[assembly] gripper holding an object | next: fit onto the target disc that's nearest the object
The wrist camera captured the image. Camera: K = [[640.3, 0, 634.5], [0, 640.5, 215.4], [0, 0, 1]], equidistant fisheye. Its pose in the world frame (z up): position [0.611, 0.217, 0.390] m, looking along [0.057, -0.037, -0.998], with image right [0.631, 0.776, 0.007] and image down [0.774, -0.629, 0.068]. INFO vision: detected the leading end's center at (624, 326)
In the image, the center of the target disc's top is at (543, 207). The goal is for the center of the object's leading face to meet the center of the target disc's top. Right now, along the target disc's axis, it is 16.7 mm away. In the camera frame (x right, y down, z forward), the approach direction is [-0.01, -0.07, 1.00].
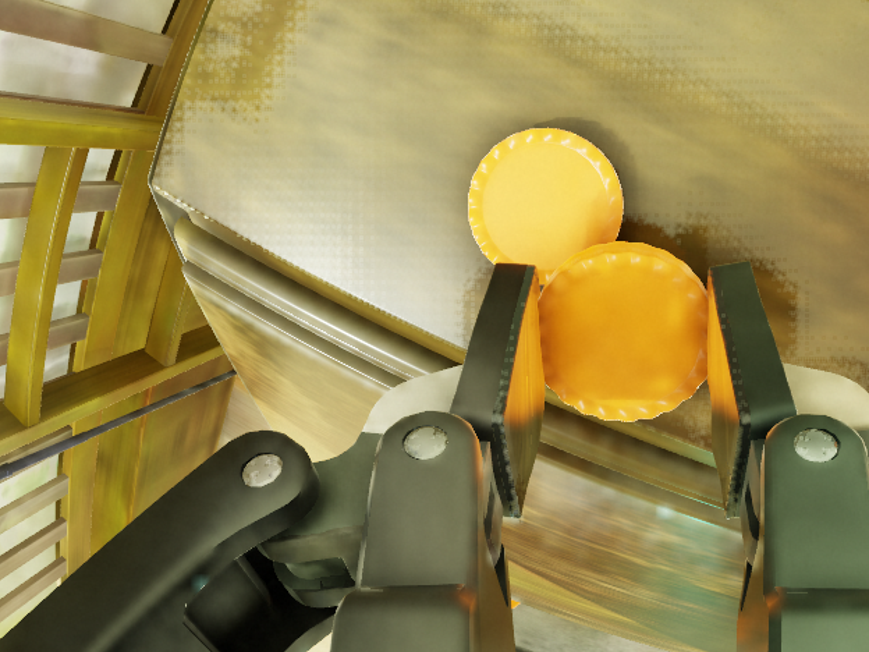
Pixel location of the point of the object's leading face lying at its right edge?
(713, 326)
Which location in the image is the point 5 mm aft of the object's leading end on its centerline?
(623, 338)
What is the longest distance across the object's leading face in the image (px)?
178 px
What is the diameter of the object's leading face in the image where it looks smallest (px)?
161 px
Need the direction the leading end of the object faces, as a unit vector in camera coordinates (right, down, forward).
[0.00, -0.24, 0.97]
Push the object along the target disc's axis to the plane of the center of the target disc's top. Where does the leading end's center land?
(624, 306)
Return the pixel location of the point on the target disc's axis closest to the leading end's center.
(530, 212)
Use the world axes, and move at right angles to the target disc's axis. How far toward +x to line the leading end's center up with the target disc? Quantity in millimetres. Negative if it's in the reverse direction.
-26.0
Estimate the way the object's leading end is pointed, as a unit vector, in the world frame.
[-0.13, 0.12, -0.98]
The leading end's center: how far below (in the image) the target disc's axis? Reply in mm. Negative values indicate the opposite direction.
20.3
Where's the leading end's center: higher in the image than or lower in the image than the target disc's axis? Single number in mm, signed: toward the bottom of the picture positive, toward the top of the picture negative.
20.3
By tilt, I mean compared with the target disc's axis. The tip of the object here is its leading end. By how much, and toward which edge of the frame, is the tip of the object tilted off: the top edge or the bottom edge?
10° toward the top edge
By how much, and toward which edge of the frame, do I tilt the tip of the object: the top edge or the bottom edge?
10° toward the bottom edge
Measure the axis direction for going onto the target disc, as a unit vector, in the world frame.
[0.00, 0.00, -1.00]
